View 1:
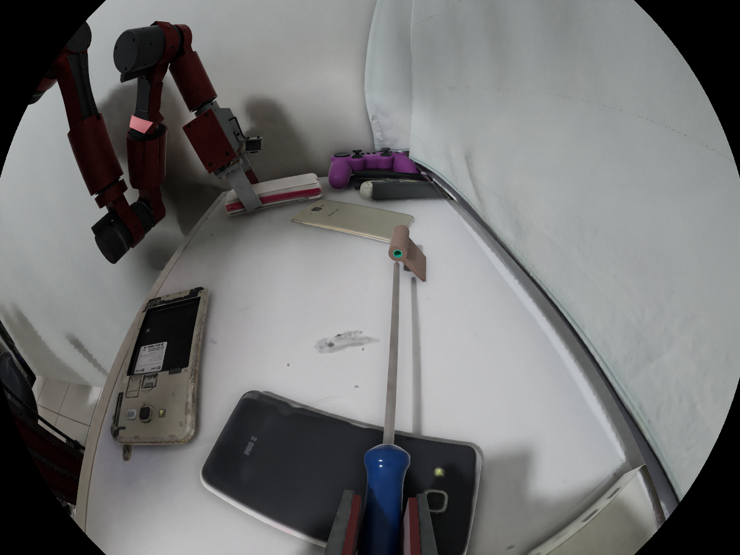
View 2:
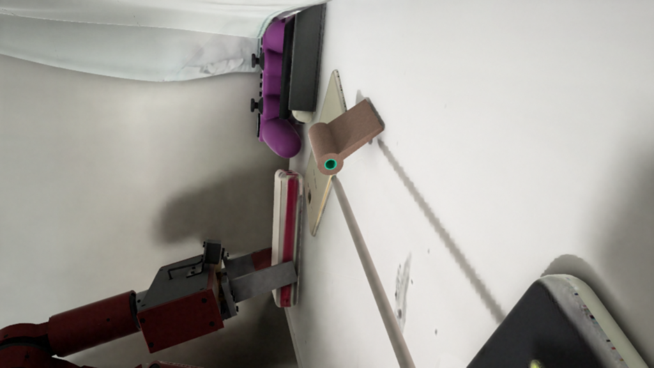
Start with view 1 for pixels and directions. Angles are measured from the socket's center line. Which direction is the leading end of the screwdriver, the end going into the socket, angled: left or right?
left
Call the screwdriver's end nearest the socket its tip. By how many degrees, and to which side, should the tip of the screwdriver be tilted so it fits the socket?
5° to the right
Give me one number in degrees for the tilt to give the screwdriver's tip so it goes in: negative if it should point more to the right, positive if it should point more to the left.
-5°
